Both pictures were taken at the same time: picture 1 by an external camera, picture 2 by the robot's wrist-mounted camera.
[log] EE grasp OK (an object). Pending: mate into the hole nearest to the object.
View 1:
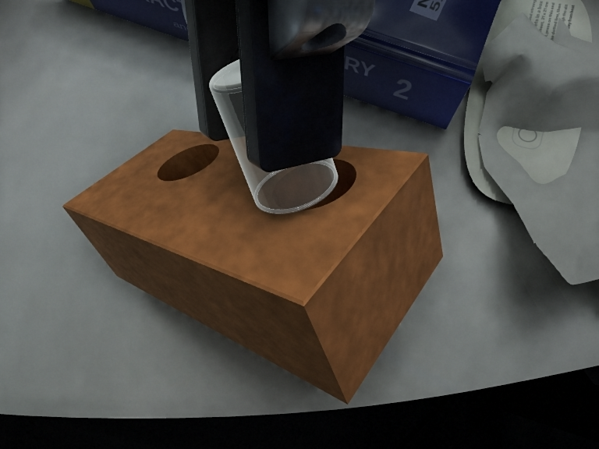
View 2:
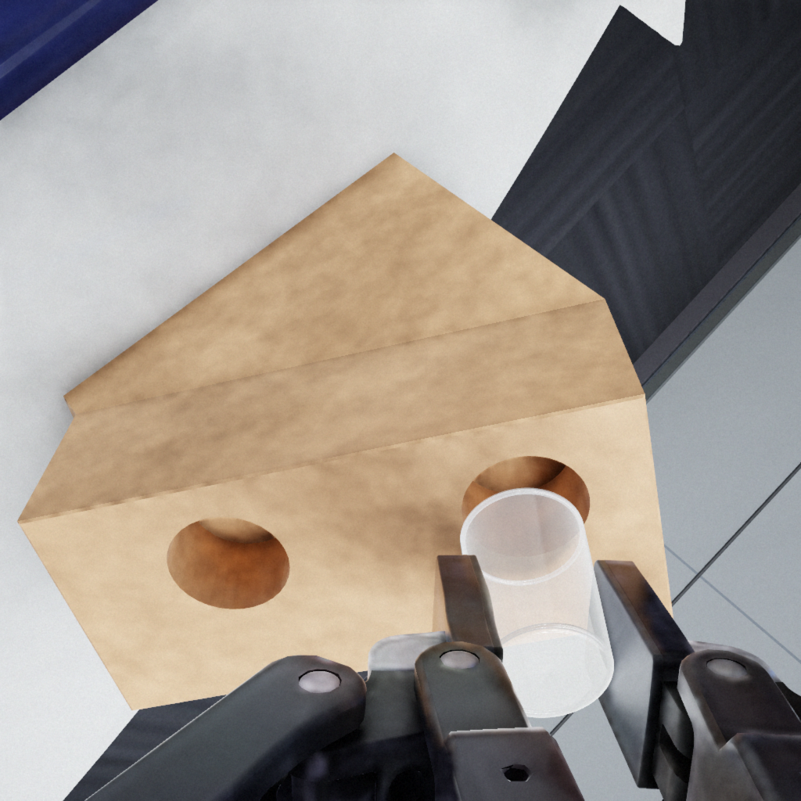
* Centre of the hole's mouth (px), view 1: (313, 183)
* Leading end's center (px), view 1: (295, 186)
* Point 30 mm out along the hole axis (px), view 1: (279, 82)
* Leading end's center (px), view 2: (522, 537)
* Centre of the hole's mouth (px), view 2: (525, 508)
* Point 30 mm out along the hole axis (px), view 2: (545, 623)
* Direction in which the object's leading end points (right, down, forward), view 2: [-0.01, -0.53, 0.85]
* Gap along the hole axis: 2.2 mm
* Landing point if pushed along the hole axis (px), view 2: (521, 529)
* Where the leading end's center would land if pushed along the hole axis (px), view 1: (298, 192)
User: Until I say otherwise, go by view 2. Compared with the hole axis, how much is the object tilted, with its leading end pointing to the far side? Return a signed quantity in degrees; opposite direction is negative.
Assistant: 0
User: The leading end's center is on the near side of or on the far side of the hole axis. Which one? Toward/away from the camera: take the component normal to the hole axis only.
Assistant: Far side
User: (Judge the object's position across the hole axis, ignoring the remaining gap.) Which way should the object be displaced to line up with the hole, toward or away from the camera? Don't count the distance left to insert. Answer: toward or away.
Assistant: toward
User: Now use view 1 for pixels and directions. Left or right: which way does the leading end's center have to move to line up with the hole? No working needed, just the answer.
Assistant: Right
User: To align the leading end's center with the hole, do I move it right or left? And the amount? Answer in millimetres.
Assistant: Right, 5.0 mm
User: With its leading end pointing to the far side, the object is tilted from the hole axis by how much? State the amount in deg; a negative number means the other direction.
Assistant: 1
